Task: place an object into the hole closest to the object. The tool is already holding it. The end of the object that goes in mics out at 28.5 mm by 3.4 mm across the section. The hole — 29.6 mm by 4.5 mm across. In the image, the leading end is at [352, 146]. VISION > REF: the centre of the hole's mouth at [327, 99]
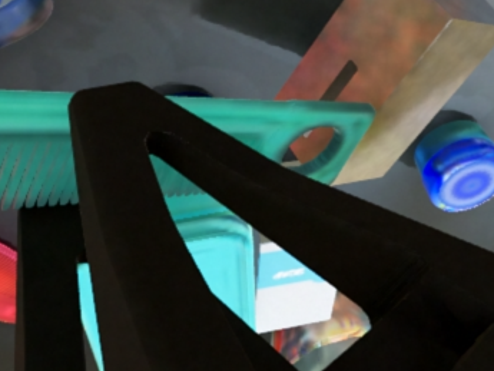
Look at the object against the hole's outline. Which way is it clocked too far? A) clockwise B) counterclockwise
B

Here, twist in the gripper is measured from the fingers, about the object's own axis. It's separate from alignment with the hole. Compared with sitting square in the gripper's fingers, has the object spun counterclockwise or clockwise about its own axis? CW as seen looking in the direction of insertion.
Counterclockwise

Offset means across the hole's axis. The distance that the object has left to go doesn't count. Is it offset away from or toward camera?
Toward

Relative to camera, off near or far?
Near

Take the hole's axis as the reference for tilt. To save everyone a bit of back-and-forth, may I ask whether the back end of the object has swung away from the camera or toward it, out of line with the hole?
Away

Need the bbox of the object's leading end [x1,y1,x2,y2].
[327, 104, 379, 185]

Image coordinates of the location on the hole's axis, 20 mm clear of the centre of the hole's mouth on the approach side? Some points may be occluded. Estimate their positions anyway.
[280, 100]

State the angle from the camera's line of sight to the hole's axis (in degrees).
40.3

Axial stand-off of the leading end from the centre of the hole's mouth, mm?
10.0 mm

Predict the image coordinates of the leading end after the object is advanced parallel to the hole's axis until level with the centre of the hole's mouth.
[374, 143]

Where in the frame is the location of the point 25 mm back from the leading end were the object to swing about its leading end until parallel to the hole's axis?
[287, 153]
